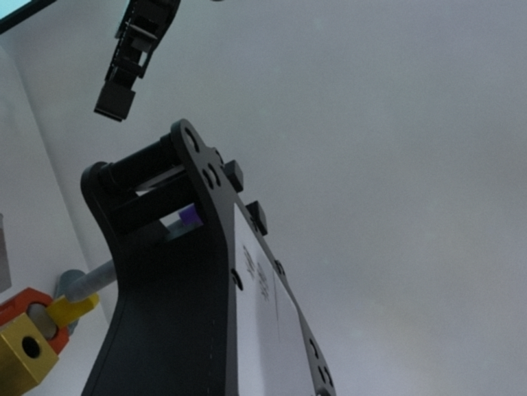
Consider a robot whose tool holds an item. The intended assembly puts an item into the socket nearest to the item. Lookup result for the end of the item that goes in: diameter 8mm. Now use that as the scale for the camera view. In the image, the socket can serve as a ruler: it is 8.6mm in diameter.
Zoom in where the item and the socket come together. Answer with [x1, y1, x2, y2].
[0, 206, 190, 396]
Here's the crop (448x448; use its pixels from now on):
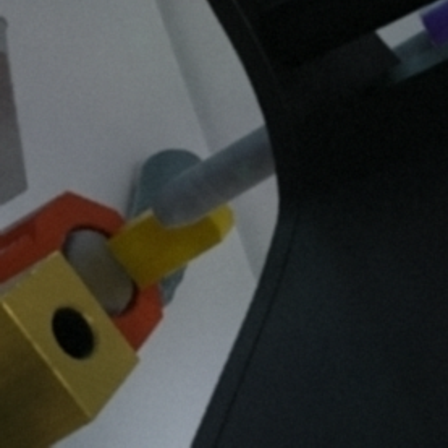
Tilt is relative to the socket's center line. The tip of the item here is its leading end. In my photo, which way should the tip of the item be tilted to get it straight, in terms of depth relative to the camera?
Away from the camera
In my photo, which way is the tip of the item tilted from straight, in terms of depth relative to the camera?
Toward the camera
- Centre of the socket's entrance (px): [75, 332]
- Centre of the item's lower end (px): [159, 215]
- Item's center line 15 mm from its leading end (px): [242, 165]
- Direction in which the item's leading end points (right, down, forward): [-0.85, 0.51, -0.13]
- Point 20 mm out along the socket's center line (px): [180, 268]
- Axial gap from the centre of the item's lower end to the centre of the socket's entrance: 21.6 mm
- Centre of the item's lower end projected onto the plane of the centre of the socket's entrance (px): [45, 284]
